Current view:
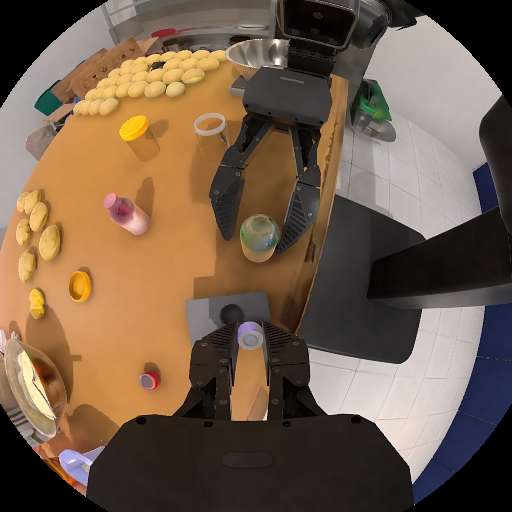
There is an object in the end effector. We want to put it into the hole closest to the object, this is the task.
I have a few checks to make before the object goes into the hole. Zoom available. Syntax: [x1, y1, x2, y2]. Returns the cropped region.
[200, 270, 320, 390]
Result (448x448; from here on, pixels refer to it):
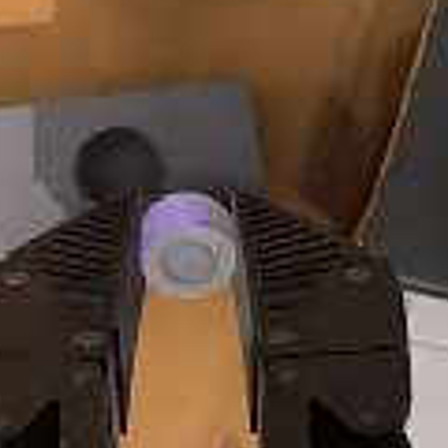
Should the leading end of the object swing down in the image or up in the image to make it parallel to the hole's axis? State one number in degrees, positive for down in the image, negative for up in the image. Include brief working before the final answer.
Leading end at [187, 229]
10 mm back along its center line: [187, 250]
If it were straight, that would be at [186, 235]
The difference has a component of 15.5 px down in the image
At about 3.97 px/mm, that's 15.5 / 3.97 = 3.9 mm
Its rear end leans asin(3.9 / 10) = 23° that way, so its leading end points up in the image
So: 23
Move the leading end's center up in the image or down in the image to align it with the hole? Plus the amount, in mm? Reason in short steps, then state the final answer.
Leading end at [187, 229], hole at [117, 170]
Gap along the axis ≈ 5.0 mm
Pushed straight in, it lands at [187, 226]
Its miss has a component of 54.5 px down in the image
Scale that way ≈ 3.73 px/mm
Offset = 54.5 / 3.73 = 14.6 mm
So: up, 14.6 mm
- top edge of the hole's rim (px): [117, 125]
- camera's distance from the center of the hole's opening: 20.2 cm
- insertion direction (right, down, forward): [-0.02, 0.22, 0.98]
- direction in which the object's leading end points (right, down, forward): [-0.04, -0.18, 0.98]
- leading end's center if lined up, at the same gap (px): [115, 172]
